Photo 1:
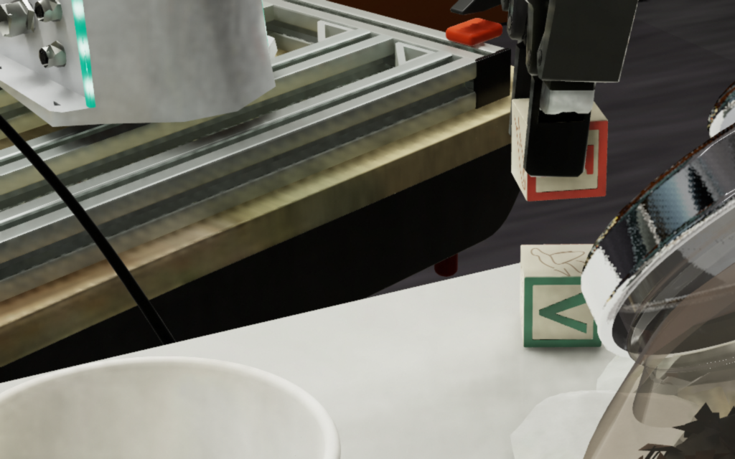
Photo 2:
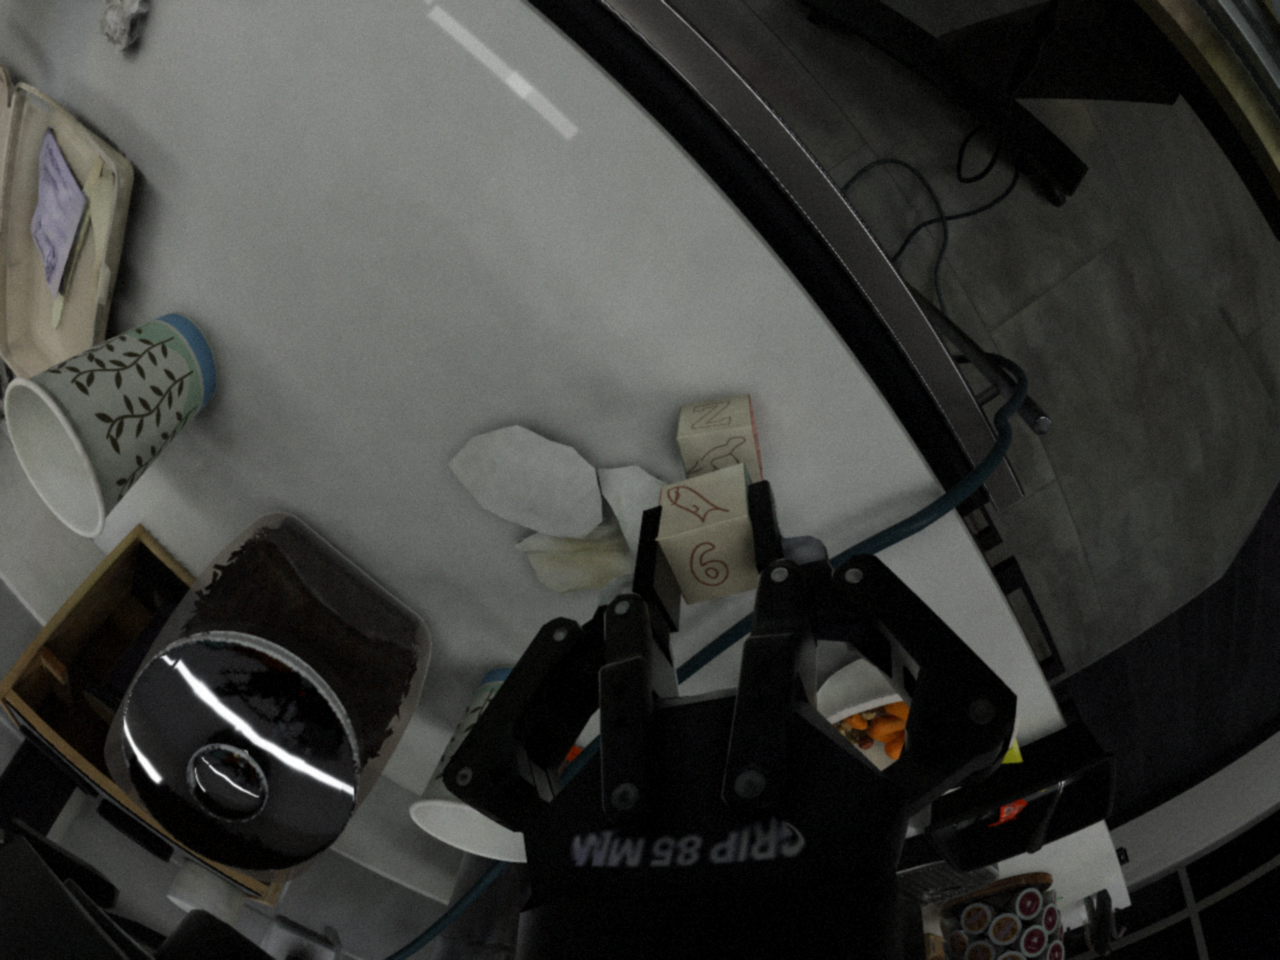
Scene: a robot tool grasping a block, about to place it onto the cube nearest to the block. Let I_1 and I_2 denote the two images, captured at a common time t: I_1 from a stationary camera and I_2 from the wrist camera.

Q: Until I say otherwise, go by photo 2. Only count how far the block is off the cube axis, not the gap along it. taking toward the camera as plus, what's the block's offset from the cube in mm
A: +1.6 mm
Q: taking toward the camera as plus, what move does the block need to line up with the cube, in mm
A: -1.6 mm
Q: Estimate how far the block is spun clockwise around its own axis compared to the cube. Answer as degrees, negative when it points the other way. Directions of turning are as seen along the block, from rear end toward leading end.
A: -8.7
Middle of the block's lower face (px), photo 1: (557, 184)
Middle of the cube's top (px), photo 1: (561, 259)
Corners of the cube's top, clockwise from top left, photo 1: (520, 244), (597, 243), (604, 276), (523, 277)
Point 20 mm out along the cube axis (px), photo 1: (562, 211)
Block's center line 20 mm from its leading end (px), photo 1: (558, 133)
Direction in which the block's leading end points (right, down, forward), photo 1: [0.02, 0.92, 0.38]
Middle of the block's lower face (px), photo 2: (716, 507)
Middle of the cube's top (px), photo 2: (721, 464)
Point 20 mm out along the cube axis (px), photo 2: (721, 492)
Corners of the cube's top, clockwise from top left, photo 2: (675, 438), (753, 425), (764, 488), (691, 499)
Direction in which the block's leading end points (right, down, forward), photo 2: [0.11, -0.55, 0.83]
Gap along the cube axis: 31.4 mm
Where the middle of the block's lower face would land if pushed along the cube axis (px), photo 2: (717, 460)
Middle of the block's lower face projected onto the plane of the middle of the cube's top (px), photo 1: (556, 261)
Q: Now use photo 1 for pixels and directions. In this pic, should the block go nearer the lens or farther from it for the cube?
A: Farther
